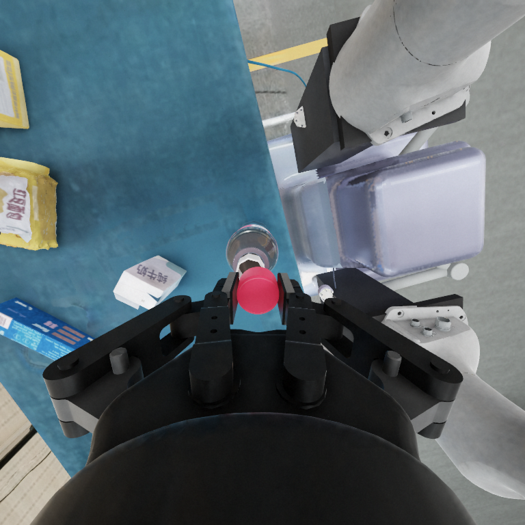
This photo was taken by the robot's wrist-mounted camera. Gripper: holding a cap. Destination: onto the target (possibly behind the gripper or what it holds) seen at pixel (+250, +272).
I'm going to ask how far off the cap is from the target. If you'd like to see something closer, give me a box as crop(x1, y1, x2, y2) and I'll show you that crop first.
crop(210, 220, 310, 320)
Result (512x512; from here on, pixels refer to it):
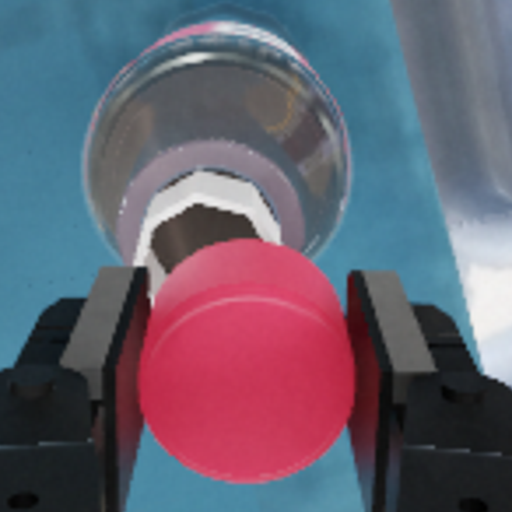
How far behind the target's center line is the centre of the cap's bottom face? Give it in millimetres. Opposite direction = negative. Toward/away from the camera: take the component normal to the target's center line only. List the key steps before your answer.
Leading end at x=246, y=332, target at x=206, y=267
Gap along the axis ≈ 11.6 mm
Pushed straight on, it lands at x=246, y=307
Its miss has a component of 38.1 px away from the viewer
Scale that way ≈ 5.83 px/mm
Offset = 38.1 / 5.83 = 6.5 mm
=> 6.5
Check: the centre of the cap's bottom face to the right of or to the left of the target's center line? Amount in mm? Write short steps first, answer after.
Leading end at x=246, y=332, target at x=206, y=267
Gap along the axis ≈ 11.6 mm
Pushed straight on, it lands at x=246, y=307
Its miss has a component of 41.7 px to the right
Scale that way ≈ 6.12 px/mm
Offset = 41.7 / 6.12 = 6.8 mm
=> right, 6.8 mm
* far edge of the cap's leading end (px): x=241, y=420
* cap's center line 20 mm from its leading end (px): x=247, y=390
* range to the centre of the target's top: 17.5 cm
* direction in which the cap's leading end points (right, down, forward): [-0.02, -0.29, 0.96]
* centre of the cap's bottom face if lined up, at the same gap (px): x=204, y=289
